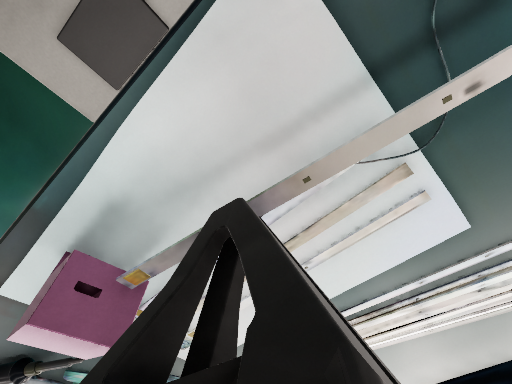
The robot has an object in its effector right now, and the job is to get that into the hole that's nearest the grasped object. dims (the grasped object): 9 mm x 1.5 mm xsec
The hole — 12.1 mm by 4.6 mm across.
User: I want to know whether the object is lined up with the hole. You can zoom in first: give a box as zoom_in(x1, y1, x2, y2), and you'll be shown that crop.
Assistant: zoom_in(50, 200, 180, 330)
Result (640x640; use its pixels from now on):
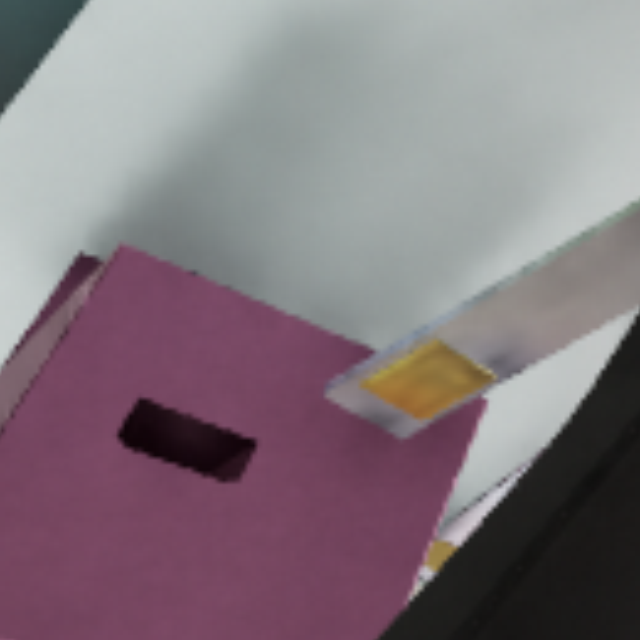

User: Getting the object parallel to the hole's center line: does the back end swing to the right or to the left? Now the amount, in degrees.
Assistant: left, 15°

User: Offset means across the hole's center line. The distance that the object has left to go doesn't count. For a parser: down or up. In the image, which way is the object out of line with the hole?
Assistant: down

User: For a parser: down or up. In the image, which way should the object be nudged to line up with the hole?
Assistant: up

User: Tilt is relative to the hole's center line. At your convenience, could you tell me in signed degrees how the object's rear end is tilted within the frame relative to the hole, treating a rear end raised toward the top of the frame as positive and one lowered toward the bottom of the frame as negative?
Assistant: +14°
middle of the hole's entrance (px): (188,442)
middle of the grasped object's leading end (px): (365,411)
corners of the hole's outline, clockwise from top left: (139,396), (259,441), (236,486), (112,442)
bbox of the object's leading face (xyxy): [322, 382, 406, 439]
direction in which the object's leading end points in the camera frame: [-0.83, 0.49, 0.25]
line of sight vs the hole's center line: 19°
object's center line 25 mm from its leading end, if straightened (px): (491,336)
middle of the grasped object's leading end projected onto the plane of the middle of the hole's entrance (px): (267,469)
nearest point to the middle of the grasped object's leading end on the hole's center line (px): (278,379)
